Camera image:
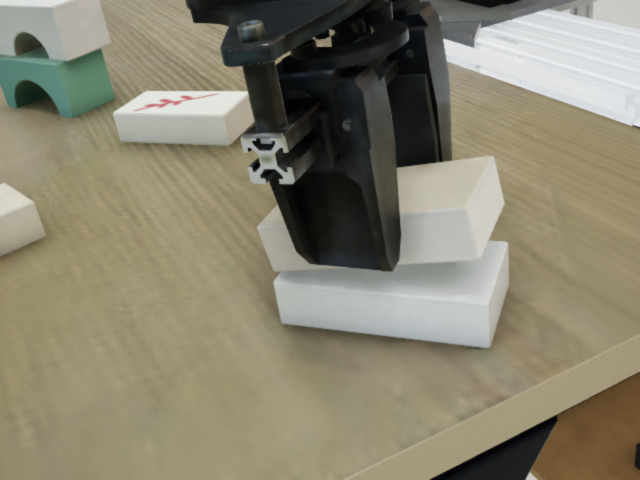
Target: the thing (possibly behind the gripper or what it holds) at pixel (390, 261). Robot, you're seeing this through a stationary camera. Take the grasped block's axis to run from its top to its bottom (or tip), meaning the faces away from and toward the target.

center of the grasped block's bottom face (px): (387, 239)
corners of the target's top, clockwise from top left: (311, 227), (509, 240), (490, 303), (271, 282)
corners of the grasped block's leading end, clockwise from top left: (314, 221), (505, 203), (480, 261), (272, 273)
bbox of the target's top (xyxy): [271, 227, 509, 303]
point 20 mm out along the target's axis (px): (384, 197)
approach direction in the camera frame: [0.14, 0.86, 0.50]
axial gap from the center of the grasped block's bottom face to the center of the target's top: 7 mm
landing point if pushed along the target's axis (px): (389, 260)

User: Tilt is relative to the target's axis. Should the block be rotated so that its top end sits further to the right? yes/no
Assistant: yes

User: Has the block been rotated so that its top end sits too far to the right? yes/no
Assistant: no

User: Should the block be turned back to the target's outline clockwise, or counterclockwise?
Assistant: counterclockwise

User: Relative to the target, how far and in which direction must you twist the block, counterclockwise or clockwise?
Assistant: Twist it 2.7° counterclockwise.

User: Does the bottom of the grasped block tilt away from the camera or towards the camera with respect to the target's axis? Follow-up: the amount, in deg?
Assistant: 4.2° towards

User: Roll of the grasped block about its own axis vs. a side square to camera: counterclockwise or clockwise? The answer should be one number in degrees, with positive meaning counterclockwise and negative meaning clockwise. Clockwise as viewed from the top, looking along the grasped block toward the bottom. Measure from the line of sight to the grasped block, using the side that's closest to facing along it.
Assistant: -27.2

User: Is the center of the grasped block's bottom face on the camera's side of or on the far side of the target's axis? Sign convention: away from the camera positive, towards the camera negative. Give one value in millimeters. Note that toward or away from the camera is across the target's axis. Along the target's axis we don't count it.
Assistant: 0
